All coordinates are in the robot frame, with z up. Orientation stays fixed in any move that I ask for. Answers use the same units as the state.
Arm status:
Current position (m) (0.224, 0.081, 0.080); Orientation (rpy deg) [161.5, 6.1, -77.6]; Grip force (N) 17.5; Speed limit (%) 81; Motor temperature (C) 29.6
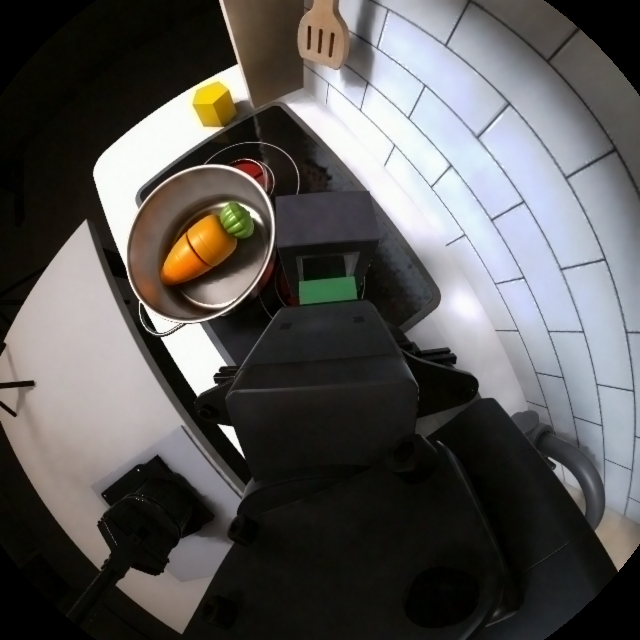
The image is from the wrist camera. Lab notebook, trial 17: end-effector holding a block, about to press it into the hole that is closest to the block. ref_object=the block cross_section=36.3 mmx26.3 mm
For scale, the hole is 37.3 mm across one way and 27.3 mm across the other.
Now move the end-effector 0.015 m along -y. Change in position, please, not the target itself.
(0.000, -0.015, 0.000)
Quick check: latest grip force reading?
17.5 N
